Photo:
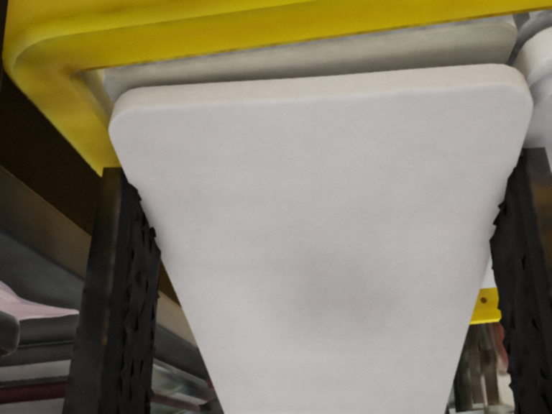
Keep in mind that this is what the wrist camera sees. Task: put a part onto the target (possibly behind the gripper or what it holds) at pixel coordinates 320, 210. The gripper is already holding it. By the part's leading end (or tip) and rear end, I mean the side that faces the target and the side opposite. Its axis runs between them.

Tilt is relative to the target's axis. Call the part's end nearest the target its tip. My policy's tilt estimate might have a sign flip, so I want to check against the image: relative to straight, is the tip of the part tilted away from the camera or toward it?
The tip is tilted away from the camera.

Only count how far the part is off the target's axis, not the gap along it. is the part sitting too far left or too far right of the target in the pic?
too far left

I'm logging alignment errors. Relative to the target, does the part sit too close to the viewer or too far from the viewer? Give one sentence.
It sits too far from the viewer.

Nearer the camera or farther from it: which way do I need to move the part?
Nearer the camera.

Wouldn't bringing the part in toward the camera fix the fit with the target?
Yes

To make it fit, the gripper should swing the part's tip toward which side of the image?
Left
